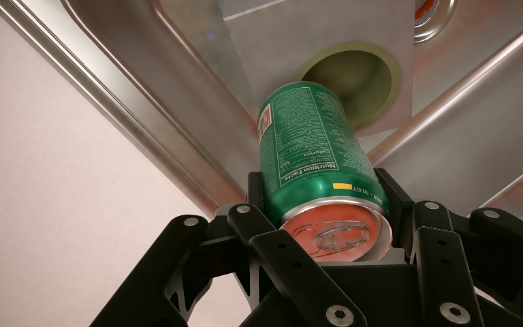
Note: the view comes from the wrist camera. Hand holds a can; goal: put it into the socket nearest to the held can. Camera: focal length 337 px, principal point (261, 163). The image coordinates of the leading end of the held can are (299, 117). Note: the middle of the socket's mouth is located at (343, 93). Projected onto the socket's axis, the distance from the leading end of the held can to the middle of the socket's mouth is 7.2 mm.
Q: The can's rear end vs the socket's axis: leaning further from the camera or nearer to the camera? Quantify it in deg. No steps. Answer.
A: Nearer, 9°
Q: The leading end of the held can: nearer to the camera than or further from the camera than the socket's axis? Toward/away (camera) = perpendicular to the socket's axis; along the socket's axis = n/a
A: Further
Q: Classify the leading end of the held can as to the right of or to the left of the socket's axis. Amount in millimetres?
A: Left, 30.6 mm
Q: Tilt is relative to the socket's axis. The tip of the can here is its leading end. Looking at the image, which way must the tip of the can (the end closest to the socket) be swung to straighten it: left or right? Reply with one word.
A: right
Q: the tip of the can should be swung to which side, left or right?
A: right
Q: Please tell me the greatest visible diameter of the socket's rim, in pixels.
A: 99 px
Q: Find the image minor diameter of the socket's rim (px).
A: 74 px
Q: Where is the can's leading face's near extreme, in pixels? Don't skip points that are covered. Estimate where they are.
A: (287, 82)
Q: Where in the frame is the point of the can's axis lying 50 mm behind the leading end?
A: (311, 166)
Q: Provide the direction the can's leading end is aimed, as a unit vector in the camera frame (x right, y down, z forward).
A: [-0.04, -0.62, 0.79]
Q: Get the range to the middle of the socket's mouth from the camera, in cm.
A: 22.4 cm
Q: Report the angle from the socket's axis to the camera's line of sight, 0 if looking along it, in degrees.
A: 39°
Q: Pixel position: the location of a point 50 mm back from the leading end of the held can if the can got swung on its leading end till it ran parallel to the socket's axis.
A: (311, 177)
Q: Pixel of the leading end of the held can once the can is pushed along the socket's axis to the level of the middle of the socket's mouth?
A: (297, 110)
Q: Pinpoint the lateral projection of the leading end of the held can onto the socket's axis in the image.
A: (346, 100)
